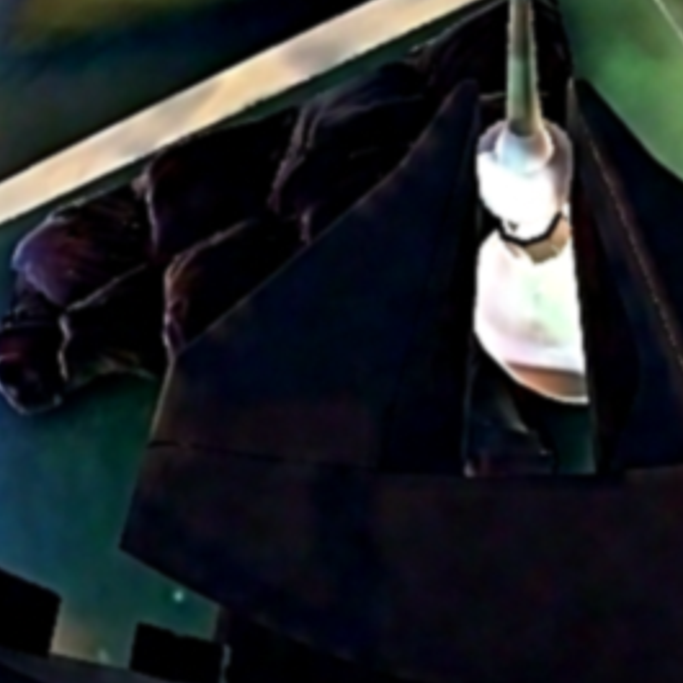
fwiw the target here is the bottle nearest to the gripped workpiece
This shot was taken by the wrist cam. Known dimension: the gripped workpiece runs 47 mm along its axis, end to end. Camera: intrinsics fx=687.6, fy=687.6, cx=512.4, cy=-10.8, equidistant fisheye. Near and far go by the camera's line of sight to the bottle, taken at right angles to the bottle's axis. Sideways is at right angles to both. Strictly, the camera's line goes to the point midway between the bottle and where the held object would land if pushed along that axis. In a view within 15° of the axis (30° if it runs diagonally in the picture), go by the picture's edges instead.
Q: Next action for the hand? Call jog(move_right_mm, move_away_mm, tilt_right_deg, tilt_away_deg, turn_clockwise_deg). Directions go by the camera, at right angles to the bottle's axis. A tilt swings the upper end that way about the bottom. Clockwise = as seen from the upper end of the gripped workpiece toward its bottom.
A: jog(-2.3, -4.3, -13, 6, 0)

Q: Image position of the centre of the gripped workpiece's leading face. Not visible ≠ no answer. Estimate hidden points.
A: [525, 184]

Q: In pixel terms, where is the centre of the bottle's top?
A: [527, 215]

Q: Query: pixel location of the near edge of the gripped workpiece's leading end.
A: [545, 221]

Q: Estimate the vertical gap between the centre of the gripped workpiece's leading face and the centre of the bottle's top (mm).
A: 2.3 mm

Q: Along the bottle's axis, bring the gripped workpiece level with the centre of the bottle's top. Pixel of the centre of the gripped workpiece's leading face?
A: [528, 190]
